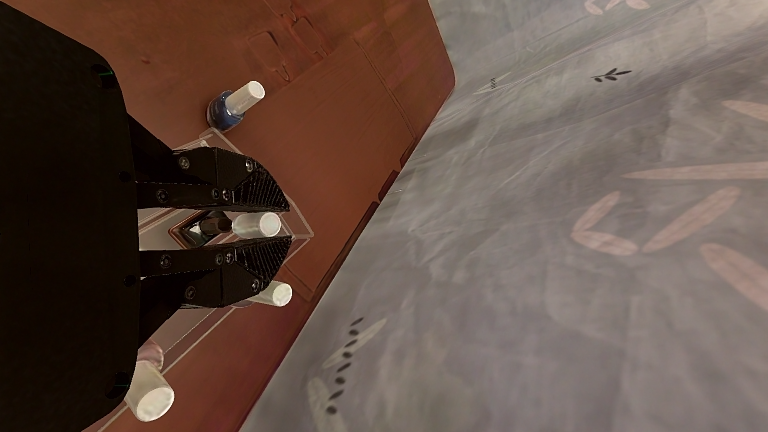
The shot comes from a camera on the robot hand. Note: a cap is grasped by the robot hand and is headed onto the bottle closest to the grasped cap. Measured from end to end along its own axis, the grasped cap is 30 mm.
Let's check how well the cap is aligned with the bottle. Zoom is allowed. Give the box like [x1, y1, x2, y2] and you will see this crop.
[200, 190, 300, 290]
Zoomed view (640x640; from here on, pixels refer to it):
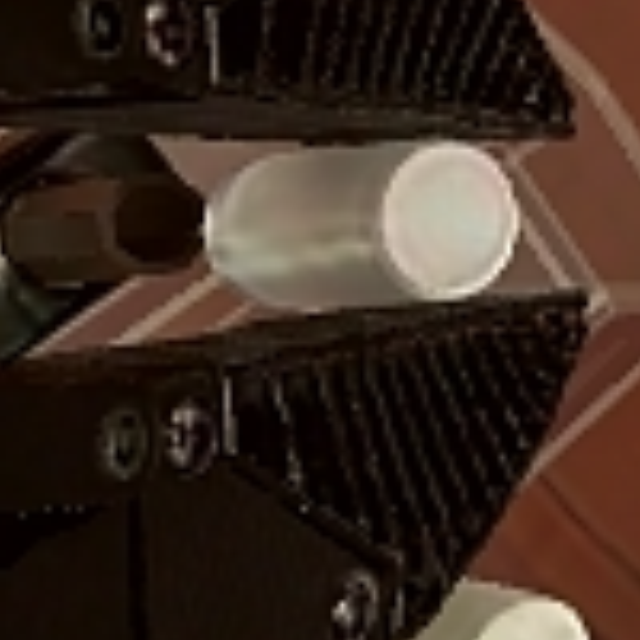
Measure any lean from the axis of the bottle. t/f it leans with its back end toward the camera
false
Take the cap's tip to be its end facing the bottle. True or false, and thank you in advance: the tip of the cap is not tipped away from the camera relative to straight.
True
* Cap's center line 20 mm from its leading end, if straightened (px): (373, 223)
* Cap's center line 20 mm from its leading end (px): (390, 223)
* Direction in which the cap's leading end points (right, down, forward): [-0.83, 0.06, 0.56]
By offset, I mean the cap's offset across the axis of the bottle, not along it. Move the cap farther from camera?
No
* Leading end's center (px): (280, 231)
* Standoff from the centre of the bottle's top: 2.3 cm
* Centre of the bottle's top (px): (155, 224)
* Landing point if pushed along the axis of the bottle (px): (189, 239)
